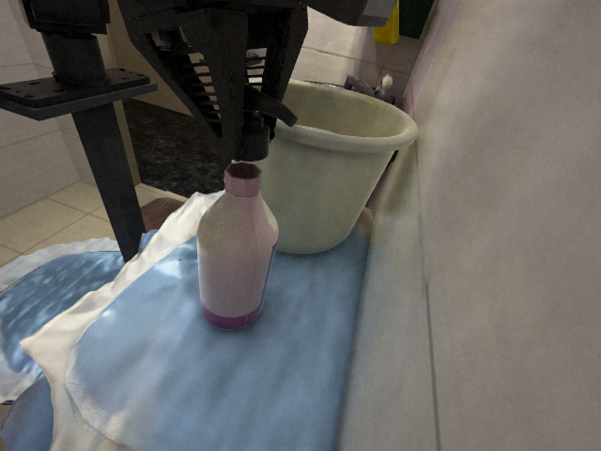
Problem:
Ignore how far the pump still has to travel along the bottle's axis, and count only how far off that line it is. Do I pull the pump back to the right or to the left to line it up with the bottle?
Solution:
left
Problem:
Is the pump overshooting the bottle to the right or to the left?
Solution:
right
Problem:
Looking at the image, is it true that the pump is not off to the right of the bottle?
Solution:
No
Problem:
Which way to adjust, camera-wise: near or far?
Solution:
Near.
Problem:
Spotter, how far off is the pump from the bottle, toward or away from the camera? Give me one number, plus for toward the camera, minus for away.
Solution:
-7 mm
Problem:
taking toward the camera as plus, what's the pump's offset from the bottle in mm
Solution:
-7 mm
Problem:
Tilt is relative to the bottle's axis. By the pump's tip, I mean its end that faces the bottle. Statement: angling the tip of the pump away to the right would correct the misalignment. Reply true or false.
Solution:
false
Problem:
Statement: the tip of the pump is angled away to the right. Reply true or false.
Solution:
true
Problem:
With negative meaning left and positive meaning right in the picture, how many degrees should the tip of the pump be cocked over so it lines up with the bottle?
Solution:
-2°
